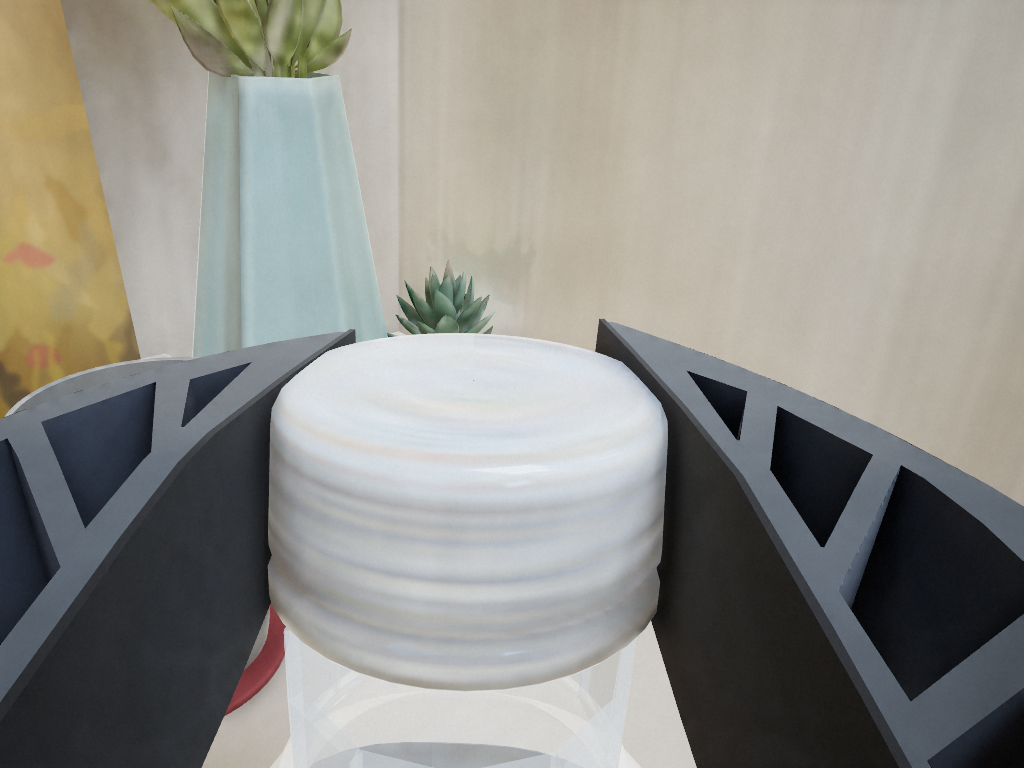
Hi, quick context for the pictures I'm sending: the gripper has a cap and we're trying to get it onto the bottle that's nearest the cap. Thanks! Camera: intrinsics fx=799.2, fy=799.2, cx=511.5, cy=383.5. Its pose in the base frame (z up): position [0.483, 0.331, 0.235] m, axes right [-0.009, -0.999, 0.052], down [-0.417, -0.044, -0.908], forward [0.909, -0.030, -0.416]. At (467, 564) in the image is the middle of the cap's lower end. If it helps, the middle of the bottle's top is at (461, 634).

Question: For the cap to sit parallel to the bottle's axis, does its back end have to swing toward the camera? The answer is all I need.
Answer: Yes
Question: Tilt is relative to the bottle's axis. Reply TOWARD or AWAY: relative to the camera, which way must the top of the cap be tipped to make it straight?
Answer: TOWARD
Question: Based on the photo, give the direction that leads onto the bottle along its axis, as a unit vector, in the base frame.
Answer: [0.00, 0.00, -1.00]
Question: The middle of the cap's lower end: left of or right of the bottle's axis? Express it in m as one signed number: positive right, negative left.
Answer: 0.0004
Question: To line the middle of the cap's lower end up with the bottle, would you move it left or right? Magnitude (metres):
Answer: Left, 0.0004 m
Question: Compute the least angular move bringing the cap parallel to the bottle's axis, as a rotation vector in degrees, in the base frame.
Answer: [0, -6, 0]
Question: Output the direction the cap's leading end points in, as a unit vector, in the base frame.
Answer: [-0.10, -0.01, -0.99]
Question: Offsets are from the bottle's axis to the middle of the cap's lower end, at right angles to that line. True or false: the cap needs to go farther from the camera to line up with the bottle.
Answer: False
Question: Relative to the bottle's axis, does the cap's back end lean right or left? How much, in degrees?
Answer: 0°
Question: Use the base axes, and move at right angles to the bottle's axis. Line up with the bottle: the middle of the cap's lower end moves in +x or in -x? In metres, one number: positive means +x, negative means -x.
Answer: -0.0069
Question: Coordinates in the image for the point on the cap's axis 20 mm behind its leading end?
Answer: (473, 387)
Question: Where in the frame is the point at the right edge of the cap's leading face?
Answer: (658, 568)
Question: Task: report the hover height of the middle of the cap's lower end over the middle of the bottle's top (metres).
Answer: 0.0034 m
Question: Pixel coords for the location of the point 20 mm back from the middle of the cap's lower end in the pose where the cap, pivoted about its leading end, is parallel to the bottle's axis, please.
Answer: (474, 395)
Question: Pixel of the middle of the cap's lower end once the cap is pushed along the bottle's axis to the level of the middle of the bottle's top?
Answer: (466, 589)
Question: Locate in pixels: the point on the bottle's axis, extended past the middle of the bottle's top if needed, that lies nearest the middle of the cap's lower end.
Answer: (462, 607)
